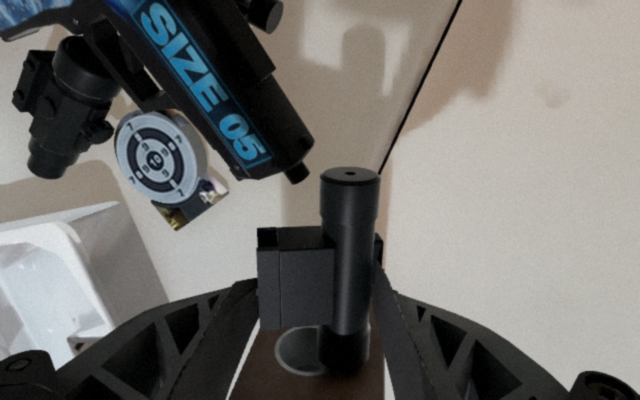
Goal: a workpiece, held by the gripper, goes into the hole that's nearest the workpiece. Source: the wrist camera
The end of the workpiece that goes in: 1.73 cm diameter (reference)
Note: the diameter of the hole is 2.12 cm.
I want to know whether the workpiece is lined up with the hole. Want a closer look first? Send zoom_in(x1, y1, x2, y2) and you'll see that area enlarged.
zoom_in(150, 90, 460, 400)
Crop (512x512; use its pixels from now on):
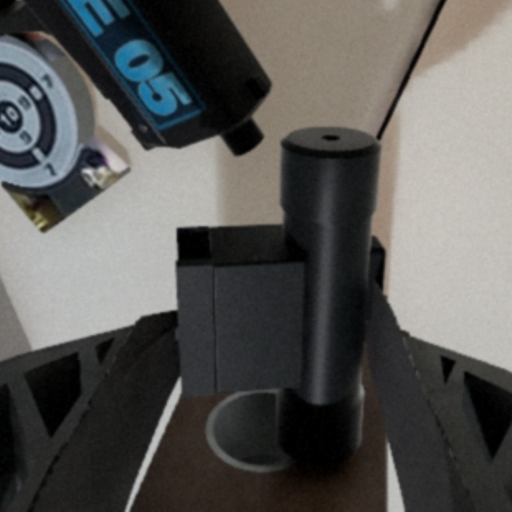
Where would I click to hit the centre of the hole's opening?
(263, 426)
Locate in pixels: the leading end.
(318, 437)
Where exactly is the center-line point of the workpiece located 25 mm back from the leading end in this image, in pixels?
(322, 333)
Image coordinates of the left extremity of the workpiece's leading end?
(276, 436)
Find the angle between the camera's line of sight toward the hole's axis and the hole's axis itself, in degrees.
47
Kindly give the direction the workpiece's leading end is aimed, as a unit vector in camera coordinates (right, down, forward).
[-0.01, 0.94, 0.34]
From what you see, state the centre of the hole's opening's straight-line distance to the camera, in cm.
14.5 cm
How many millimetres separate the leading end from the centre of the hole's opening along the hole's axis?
1 mm
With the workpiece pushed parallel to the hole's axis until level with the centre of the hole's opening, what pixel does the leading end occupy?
(318, 443)
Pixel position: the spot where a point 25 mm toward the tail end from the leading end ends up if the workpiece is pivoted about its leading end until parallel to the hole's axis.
(323, 335)
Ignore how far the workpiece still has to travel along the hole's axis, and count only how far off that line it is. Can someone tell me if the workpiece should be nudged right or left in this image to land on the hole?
It should be nudged left.
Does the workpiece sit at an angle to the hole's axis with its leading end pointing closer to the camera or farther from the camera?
Closer
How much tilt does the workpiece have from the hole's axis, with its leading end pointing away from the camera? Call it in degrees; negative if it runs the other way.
-2
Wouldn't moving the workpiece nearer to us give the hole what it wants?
No
